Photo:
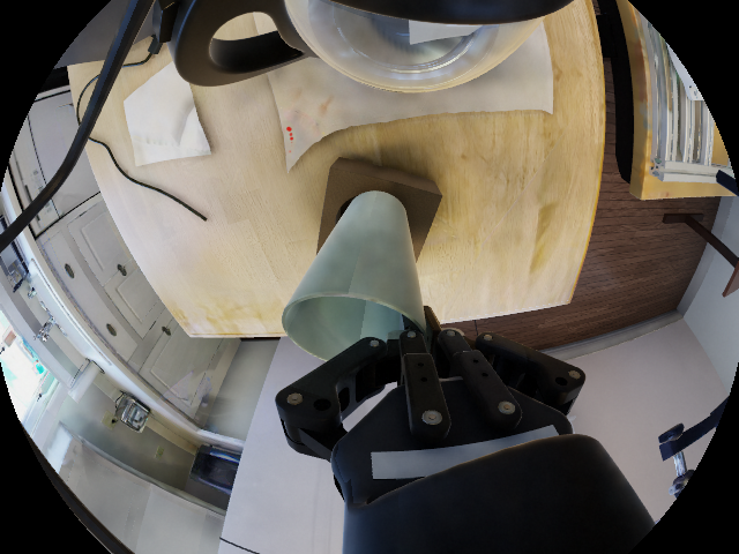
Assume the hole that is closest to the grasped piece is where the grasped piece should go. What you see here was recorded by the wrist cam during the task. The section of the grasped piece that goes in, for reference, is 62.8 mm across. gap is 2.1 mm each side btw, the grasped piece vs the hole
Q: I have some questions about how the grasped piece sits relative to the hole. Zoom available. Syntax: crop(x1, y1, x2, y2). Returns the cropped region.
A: crop(270, 90, 570, 390)
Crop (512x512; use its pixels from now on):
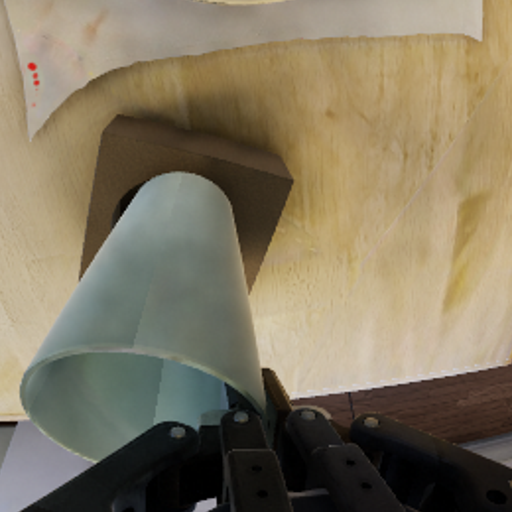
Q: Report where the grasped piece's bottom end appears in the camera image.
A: [182, 215]
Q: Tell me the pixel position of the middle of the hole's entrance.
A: [168, 232]
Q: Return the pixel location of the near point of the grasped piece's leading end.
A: [187, 171]
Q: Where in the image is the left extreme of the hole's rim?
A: [110, 225]
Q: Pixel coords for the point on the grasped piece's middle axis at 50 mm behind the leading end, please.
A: [170, 277]
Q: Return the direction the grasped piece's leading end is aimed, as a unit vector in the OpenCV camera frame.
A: [0.13, -0.73, 0.67]
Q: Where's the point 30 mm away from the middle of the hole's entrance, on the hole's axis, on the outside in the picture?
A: [164, 257]
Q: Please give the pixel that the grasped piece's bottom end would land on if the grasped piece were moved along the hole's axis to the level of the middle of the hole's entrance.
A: [183, 207]
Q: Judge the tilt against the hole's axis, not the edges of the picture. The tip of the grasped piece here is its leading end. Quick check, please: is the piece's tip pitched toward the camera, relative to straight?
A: Yes
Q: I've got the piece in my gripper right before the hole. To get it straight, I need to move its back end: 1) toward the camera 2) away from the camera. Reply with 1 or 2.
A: 1
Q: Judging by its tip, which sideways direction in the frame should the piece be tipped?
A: Left
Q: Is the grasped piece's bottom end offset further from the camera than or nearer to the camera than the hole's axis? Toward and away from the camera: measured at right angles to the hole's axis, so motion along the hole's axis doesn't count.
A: nearer
